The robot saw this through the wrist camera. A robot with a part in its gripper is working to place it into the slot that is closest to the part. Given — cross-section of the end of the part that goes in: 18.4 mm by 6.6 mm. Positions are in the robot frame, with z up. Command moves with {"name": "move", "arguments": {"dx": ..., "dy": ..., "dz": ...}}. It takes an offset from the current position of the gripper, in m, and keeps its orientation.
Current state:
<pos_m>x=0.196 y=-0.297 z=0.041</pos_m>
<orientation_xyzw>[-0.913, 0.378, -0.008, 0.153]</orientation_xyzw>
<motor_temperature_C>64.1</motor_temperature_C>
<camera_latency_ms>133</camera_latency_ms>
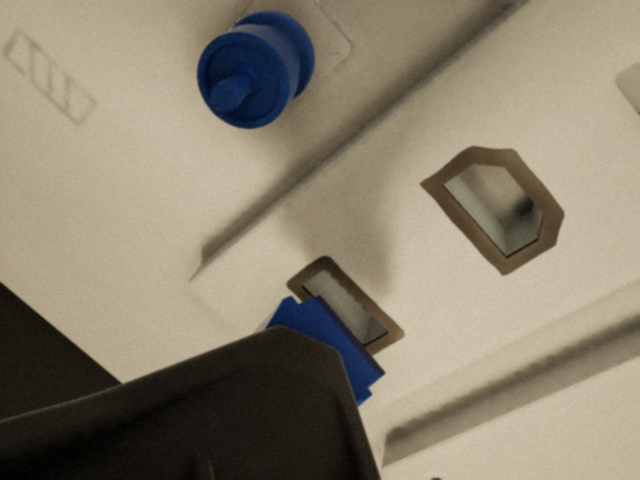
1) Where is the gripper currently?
x=0.196 y=-0.297 z=0.041

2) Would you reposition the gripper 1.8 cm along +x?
{"name": "move", "arguments": {"dx": 0.018, "dy": 0.000, "dz": 0.000}}

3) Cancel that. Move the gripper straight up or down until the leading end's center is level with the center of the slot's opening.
{"name": "move", "arguments": {"dx": 0.000, "dy": 0.000, "dz": -0.013}}
